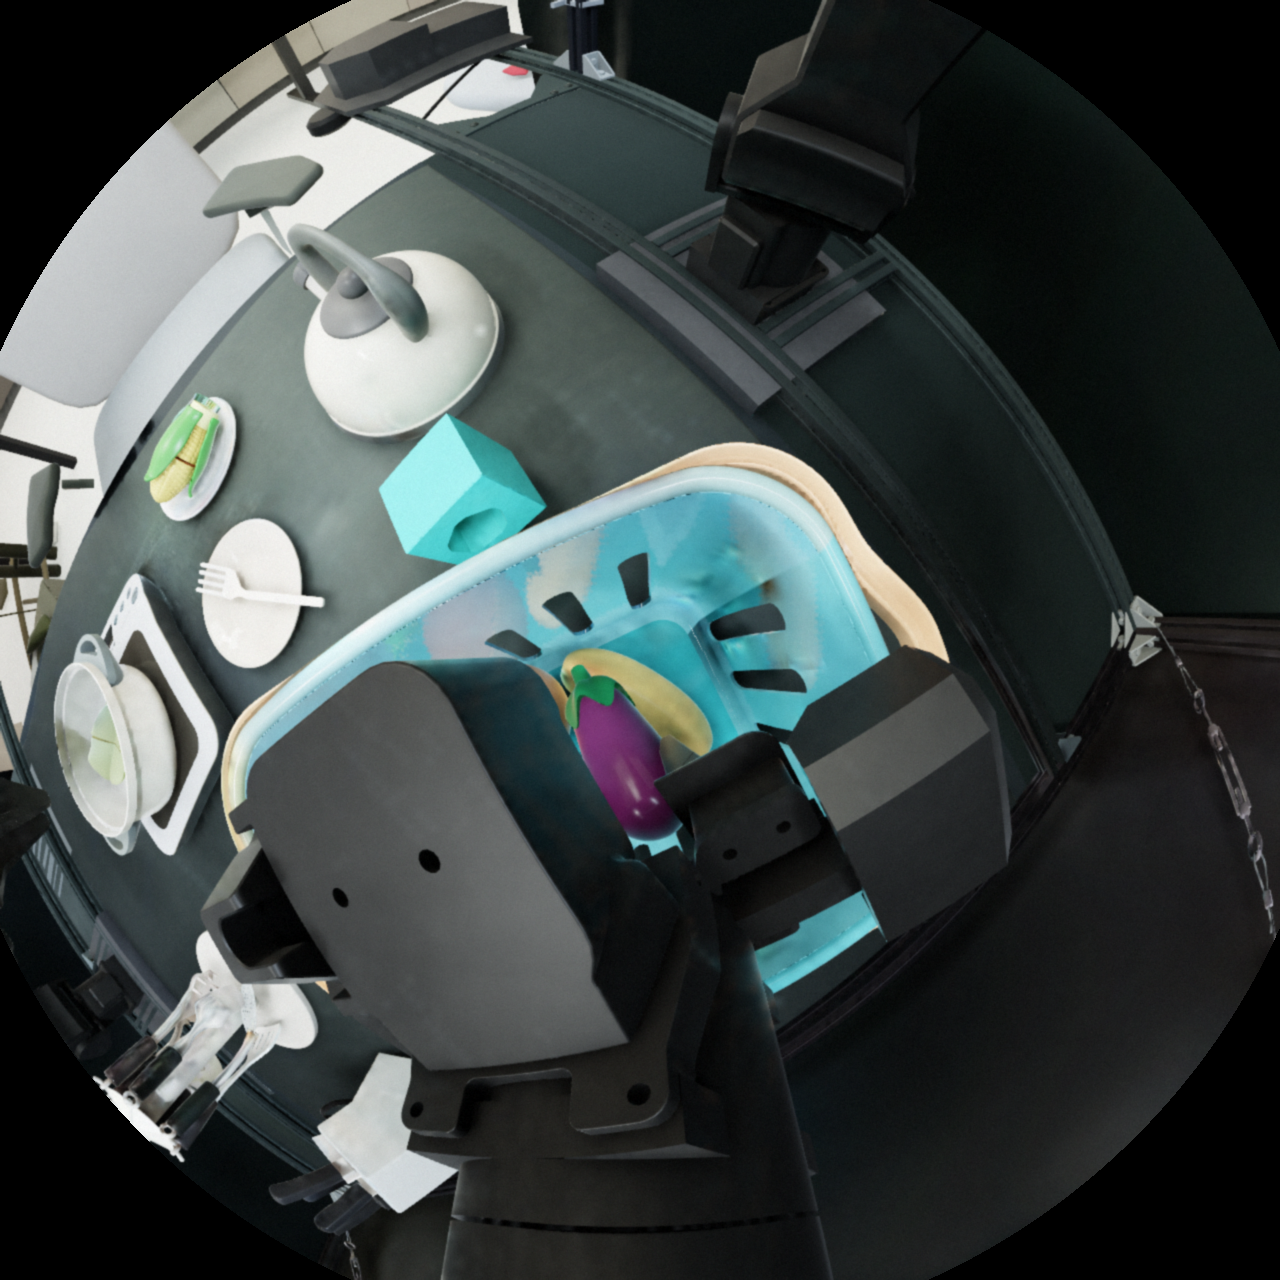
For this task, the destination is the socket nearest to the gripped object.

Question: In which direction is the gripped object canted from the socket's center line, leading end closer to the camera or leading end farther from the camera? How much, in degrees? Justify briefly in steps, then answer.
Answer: If it were straight, the gripped object would be seen about 77° from end-on
It's seen about 60° from end-on
Its back end leans 77 - 60 = 17° closer to the camera, so its leading end points farther from the camera
Final answer: 17° farther
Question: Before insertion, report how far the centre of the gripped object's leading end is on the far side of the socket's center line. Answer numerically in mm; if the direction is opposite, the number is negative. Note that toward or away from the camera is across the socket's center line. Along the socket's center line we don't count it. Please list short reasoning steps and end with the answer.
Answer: Leading end at (576, 667), socket at (477, 531)
Gap along the axis ≈ 73.5 mm
Pushed straight in, it lands at (499, 539)
Its miss has a component of 17.9 px farther from the camera
Scale that way ≈ 1.1 px/mm
Offset = 17.9 / 1.1 = 16.3 mm
Final answer: 16.3
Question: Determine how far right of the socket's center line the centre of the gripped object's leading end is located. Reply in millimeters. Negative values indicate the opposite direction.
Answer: 7.1
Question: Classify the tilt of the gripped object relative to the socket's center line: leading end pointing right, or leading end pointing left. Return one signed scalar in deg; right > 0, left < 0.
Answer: 4
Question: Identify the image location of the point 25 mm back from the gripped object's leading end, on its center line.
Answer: (601, 714)
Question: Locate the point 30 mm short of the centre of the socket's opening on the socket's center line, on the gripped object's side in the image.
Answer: (506, 583)
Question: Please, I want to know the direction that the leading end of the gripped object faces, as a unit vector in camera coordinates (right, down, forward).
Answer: [-0.47, -0.74, 0.48]
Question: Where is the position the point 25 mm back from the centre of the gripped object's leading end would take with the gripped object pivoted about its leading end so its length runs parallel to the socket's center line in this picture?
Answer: (607, 716)
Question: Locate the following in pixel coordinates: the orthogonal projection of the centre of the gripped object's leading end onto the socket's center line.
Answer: (557, 669)
